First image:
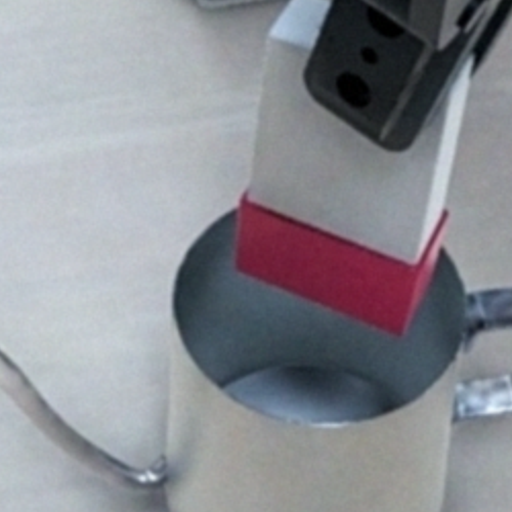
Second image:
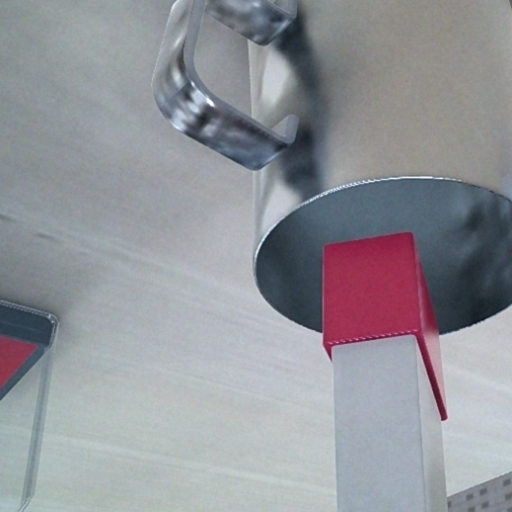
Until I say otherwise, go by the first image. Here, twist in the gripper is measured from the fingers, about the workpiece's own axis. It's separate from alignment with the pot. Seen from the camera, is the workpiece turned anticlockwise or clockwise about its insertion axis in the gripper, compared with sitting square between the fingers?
Anticlockwise

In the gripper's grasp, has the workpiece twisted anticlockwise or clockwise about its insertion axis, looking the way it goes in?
Anticlockwise

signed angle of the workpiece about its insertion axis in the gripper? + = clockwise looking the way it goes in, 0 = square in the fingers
-9°

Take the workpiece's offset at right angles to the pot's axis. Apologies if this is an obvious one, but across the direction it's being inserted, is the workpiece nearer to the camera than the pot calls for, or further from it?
further

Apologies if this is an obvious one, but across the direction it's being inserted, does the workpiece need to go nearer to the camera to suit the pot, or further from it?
nearer

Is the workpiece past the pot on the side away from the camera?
Yes

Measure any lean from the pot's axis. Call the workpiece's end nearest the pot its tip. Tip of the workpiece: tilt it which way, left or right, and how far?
2° to the right

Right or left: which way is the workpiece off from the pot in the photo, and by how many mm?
Right, 2 mm

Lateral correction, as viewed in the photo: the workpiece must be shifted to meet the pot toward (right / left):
Left

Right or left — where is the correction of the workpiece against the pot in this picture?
Left
